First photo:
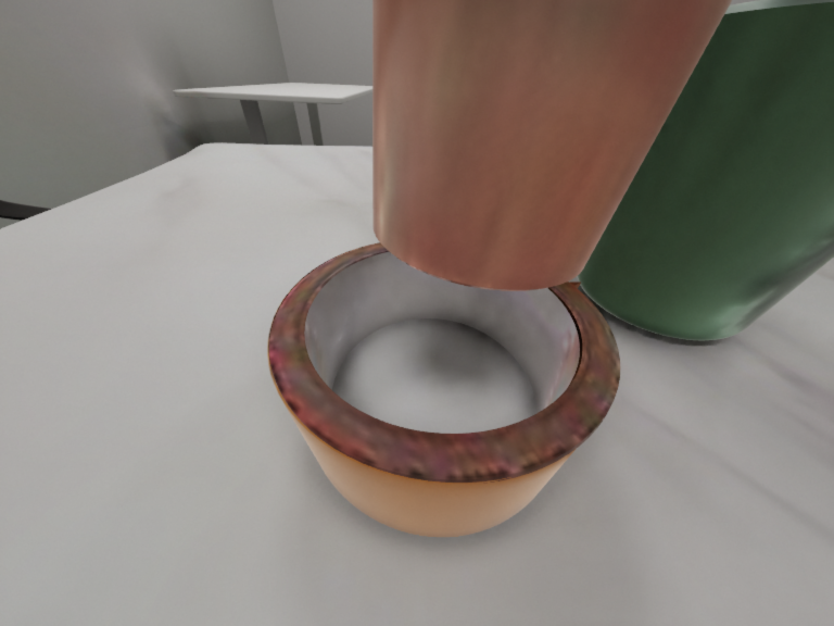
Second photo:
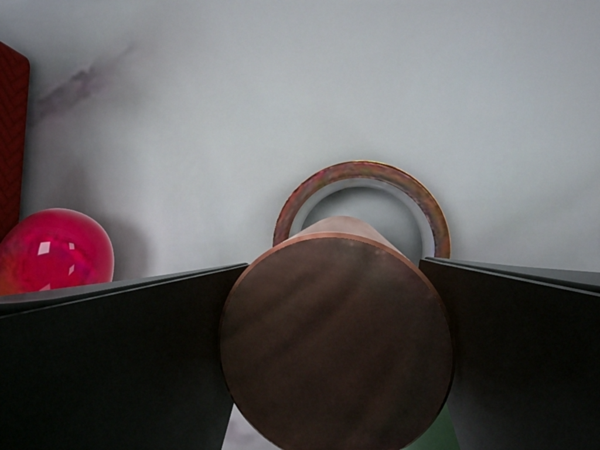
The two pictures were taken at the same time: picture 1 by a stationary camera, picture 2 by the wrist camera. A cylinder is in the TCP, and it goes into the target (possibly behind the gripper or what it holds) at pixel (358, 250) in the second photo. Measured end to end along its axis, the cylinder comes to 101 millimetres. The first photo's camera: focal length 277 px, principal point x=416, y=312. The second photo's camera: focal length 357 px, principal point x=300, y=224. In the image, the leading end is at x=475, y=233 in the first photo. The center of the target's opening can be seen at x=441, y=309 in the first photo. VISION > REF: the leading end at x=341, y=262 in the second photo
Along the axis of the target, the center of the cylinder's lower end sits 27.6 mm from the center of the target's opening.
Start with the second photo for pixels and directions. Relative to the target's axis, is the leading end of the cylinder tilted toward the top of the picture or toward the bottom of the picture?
Up

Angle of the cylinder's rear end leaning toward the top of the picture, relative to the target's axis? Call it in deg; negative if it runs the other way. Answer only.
-4

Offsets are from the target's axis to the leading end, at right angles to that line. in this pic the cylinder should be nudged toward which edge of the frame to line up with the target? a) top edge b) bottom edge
a

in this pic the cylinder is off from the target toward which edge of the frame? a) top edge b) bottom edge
b
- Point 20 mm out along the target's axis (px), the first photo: x=448, y=248
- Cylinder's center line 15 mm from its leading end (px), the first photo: x=495, y=154
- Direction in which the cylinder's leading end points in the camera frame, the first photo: [-0.10, 0.76, 0.64]
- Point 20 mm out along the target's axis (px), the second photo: x=358, y=252
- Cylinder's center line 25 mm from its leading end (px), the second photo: x=339, y=272
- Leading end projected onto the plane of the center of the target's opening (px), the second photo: x=343, y=258
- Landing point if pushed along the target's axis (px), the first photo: x=458, y=327

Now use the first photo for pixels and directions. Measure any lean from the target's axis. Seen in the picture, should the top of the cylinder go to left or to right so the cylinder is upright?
left

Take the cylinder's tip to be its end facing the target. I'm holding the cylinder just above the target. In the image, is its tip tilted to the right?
No

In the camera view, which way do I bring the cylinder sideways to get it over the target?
To the left

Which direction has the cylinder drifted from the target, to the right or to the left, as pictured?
It has drifted to the right.
